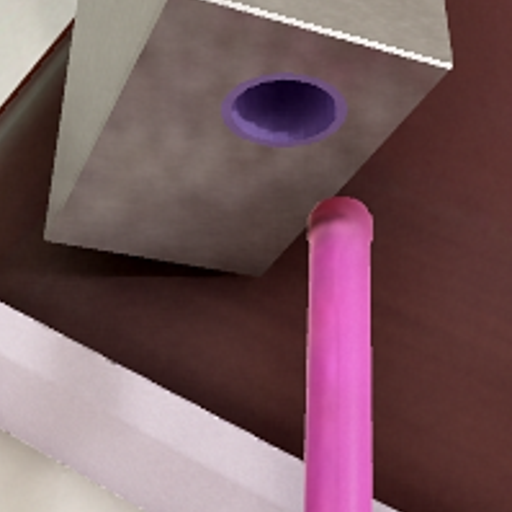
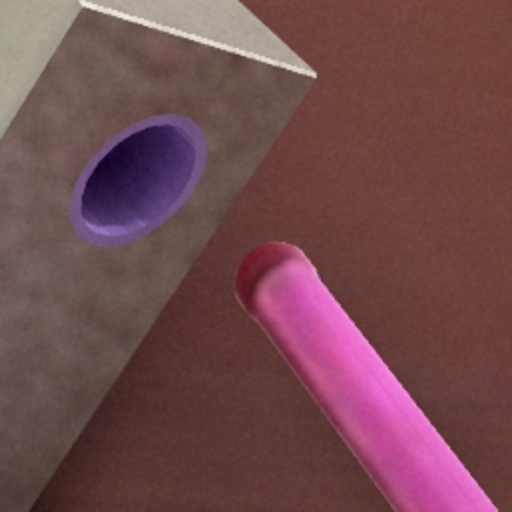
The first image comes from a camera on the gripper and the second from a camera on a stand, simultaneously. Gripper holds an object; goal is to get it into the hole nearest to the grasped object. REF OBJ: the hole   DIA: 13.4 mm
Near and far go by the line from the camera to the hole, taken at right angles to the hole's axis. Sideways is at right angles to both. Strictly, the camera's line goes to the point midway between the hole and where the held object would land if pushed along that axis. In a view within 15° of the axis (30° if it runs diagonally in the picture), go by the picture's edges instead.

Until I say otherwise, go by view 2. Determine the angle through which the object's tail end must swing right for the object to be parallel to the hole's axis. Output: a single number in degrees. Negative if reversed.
5
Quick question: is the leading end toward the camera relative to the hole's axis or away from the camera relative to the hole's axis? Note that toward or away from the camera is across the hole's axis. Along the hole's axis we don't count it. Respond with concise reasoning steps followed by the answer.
View 2: leading end at x=260, y=263, hole at x=139, y=181
View 1: leading end at x=340, y=207, hole at x=284, y=112
Let g be the gap along the axis, d the offset away from view 2's camera, and s the offset to the right in view 2
s ≈ 3.3 mm
In view 2 it looks 13.9 mm out along the axis: 0.8 g + 0.6 d - 0.01 s = 13.9
In view 1 it looks 6.6 mm across the axis (right is positive): 0.69 d + 0.72 s = 6.6
Solving: g = 12.8 mm, d = 6.1 mm
So: Away
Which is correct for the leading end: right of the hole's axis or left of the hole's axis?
Right
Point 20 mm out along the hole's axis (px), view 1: x=286, y=253
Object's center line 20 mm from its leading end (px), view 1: x=338, y=370
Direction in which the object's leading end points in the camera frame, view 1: [0.00, -0.87, 0.49]
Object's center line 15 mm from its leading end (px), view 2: x=345, y=376
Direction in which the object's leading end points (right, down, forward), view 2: [-0.47, -0.62, 0.63]
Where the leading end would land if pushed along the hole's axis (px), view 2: x=187, y=185
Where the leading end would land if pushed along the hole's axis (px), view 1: x=335, y=121
